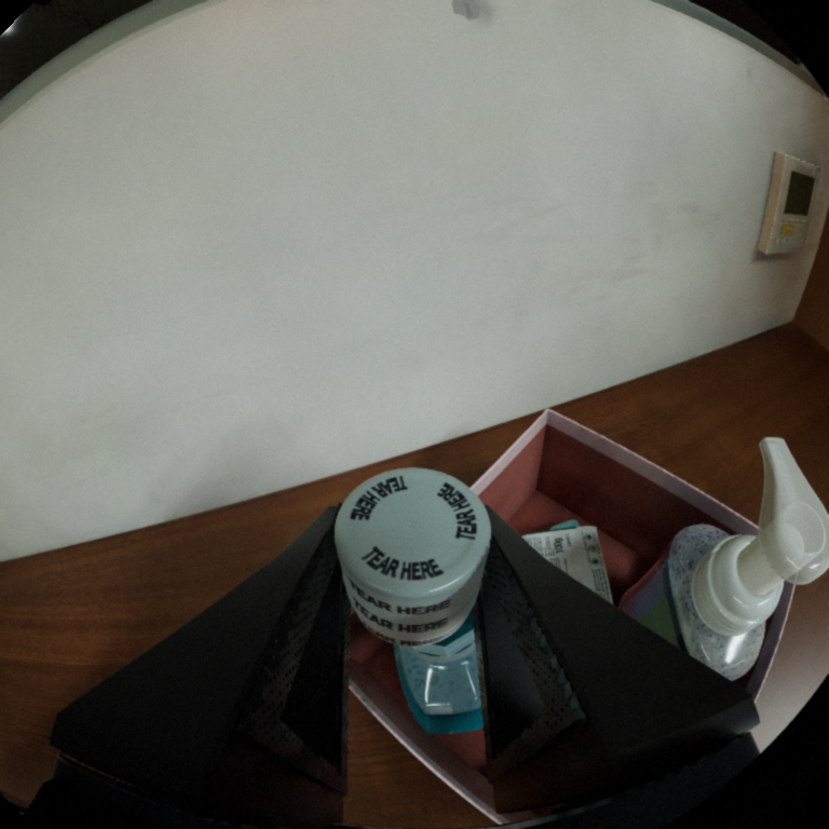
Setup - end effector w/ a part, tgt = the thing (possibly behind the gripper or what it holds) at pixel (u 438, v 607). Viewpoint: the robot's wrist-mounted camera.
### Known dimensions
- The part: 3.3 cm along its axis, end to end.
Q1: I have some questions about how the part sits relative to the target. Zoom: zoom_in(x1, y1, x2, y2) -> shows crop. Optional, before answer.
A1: zoom_in(300, 500, 500, 700)
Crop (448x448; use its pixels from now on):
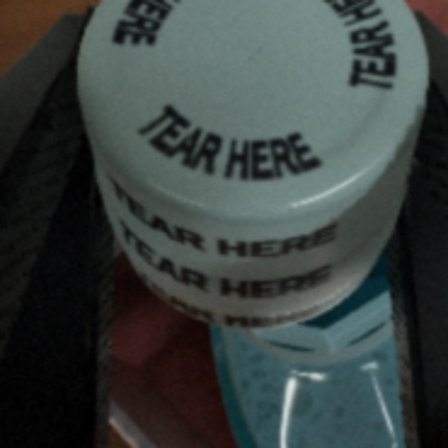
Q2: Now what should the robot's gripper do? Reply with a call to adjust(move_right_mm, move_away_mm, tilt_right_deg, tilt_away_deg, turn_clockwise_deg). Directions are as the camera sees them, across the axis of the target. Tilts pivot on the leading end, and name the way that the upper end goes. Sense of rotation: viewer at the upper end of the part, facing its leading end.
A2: adjust(4.6, -3.7, -10, -2, 0)
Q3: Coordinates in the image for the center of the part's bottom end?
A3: (253, 204)
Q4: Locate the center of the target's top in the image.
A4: (309, 241)
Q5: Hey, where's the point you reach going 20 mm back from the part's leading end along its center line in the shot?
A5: (253, 122)
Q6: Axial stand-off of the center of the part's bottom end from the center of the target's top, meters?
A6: 0.010 m
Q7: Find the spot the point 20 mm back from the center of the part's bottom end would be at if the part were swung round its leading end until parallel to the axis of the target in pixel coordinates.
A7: (222, 140)
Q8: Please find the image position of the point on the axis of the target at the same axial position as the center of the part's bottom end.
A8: (301, 217)
